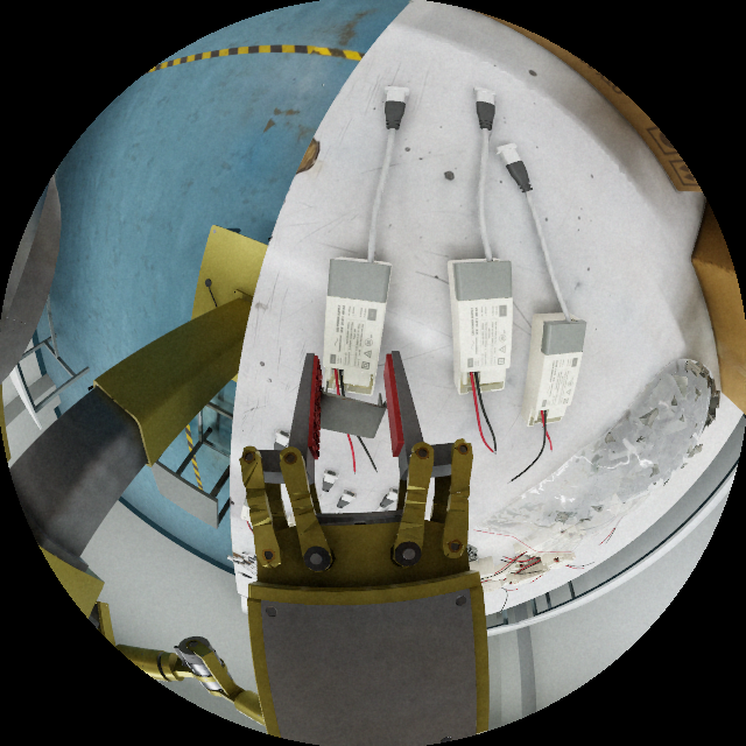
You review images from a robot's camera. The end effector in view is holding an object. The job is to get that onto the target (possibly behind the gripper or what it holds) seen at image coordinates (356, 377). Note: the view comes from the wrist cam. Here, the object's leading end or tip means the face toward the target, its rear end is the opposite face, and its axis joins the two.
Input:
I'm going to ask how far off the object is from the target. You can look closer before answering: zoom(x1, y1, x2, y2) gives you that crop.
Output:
zoom(270, 340, 390, 460)
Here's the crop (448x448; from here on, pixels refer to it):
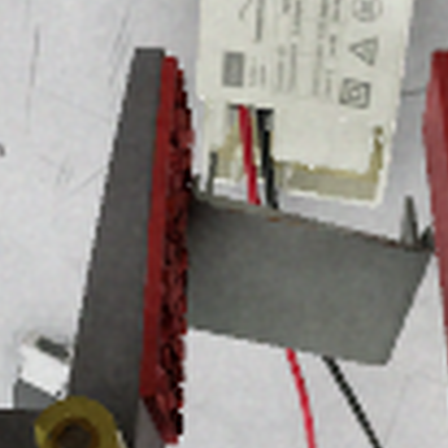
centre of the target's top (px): [322, 140]
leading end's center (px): [297, 226]
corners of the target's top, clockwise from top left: [275, 105], [375, 119], [368, 174], [272, 160]
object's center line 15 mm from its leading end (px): [298, 277]
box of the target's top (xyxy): [272, 105, 375, 174]
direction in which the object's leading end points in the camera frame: [-0.08, -0.45, 0.89]
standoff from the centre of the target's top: 31 mm
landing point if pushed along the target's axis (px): [323, 140]
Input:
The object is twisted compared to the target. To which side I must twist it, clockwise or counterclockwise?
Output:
Counterclockwise
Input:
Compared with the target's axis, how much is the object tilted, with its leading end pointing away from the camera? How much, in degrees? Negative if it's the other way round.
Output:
4
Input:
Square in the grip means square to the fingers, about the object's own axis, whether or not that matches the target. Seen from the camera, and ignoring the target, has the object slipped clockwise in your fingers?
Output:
Yes
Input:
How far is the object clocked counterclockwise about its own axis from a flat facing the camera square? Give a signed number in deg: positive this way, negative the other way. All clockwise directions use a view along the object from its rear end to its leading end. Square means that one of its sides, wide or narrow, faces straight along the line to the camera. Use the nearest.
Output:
-15
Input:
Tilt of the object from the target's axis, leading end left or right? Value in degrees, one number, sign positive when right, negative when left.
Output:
-9
